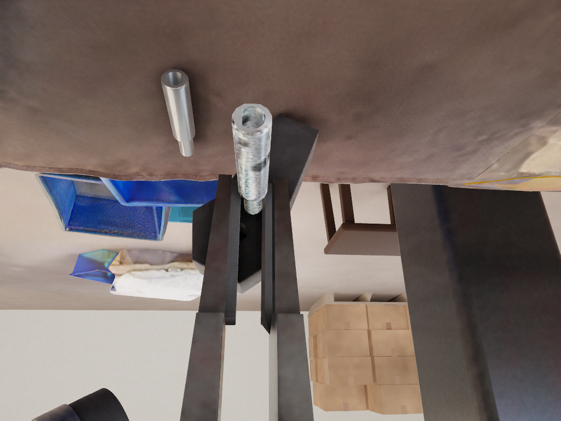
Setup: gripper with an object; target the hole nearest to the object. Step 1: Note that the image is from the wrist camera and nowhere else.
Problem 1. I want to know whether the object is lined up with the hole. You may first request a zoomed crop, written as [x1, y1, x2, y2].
[170, 150, 300, 280]
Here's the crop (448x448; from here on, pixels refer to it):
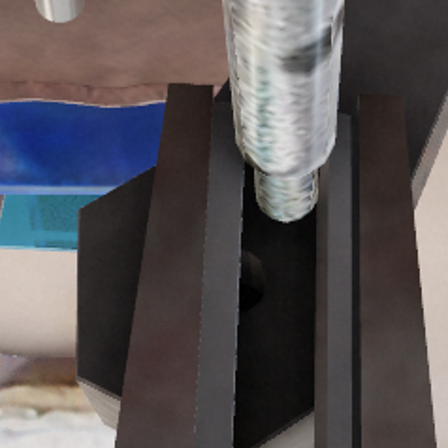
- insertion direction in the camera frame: [-0.05, 0.40, 0.92]
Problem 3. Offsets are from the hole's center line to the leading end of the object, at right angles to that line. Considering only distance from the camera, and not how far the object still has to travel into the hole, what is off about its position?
It is too far from the camera
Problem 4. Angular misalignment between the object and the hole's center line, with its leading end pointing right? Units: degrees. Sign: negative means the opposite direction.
-1
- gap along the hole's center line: 4 mm
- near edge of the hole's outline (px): (235, 314)
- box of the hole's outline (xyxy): [197, 248, 266, 314]
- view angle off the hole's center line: 20°
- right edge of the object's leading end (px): (317, 192)
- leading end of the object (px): (286, 195)
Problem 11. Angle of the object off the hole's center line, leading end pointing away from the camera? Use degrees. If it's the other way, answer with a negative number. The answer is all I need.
+1
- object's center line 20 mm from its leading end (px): (285, 102)
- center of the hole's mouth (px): (232, 280)
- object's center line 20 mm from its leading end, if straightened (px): (283, 99)
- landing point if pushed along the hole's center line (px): (287, 212)
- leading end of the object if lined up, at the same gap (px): (229, 265)
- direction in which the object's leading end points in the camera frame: [-0.06, 0.38, 0.92]
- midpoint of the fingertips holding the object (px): (282, 139)
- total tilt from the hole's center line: 1°
